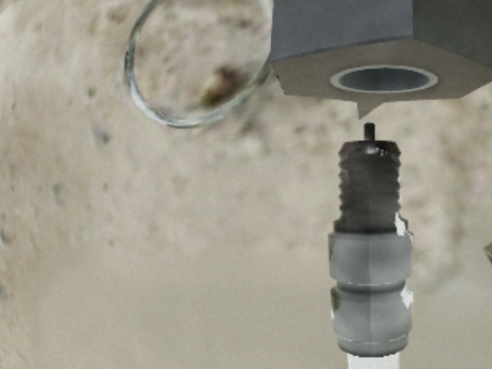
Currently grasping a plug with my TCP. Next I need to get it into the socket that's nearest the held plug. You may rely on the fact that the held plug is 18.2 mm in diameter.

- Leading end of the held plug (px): (369, 121)
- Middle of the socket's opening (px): (384, 80)
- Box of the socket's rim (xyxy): [338, 67, 429, 91]
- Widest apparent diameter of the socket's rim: 92 px
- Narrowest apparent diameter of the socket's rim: 24 px
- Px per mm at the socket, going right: 4.1
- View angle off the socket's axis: 74.8°
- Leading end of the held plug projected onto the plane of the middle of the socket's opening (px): (369, 67)
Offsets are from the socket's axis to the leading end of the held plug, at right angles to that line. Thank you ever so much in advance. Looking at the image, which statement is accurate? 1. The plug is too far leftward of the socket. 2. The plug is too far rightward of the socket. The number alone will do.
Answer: 1
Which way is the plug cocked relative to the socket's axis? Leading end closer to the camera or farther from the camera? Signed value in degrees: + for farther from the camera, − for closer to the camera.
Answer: -0.2
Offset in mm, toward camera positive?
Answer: 12 mm
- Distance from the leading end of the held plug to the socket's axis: 12 mm
